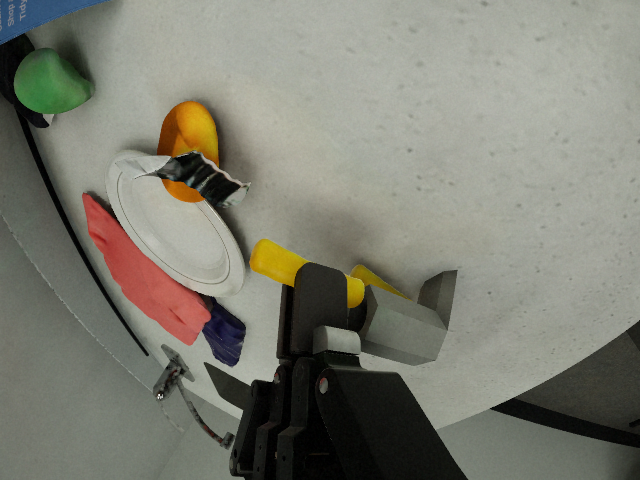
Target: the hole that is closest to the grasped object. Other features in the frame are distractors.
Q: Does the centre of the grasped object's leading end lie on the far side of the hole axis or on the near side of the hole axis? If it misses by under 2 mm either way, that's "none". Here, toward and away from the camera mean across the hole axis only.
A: none
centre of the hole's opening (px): [357, 315]
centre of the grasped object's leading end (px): [359, 295]
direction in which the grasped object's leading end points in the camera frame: [0.85, 0.39, 0.34]
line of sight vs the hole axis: 60°
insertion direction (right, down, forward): [0.86, 0.39, 0.32]
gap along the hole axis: 2 mm
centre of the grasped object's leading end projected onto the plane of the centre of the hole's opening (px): [362, 296]
